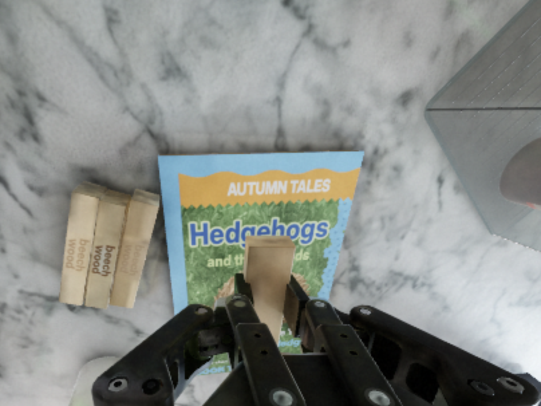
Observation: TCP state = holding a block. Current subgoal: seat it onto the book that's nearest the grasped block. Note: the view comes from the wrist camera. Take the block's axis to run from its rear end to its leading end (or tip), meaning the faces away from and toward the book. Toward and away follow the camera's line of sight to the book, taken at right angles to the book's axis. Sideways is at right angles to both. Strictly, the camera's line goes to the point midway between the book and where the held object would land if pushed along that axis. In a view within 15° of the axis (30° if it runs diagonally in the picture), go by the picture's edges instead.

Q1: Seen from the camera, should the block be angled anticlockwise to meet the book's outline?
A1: Yes
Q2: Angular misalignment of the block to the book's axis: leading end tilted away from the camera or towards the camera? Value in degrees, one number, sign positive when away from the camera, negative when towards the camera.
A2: 4.0
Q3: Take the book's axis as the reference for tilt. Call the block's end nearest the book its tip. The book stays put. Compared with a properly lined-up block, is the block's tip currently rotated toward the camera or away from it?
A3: The tip is rotated 4.0° away from the camera.
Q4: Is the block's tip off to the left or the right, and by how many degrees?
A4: The right, 7.2°
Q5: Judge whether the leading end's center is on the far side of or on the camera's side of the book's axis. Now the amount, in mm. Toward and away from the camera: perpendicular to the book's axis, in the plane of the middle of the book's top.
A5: 22.1 mm to the camera's side
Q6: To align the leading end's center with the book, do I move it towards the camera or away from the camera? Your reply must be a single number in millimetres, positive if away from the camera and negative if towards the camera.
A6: 22.1
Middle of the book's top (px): (256,285)
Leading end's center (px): (260,289)
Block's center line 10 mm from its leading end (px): (263,299)
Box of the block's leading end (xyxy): [237, 234, 289, 334]
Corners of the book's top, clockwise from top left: (157,155), (365,150), (314,361), (180,379)
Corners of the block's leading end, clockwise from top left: (245,234), (289,235), (273,334), (237,334)
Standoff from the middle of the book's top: 34.6 mm
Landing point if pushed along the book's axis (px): (247,263)
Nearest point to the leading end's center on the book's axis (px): (270,313)
